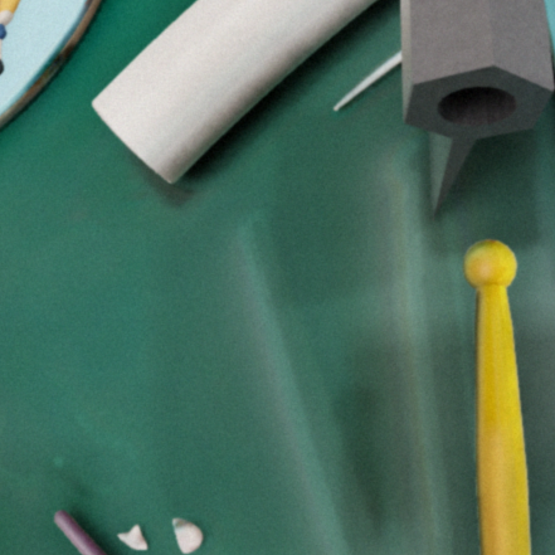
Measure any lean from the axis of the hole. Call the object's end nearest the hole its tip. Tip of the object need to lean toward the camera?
No
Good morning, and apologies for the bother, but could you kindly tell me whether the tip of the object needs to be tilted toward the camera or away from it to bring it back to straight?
Away
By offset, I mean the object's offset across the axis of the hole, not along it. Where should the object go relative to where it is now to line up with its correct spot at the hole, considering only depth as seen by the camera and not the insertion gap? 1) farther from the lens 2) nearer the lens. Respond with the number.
2
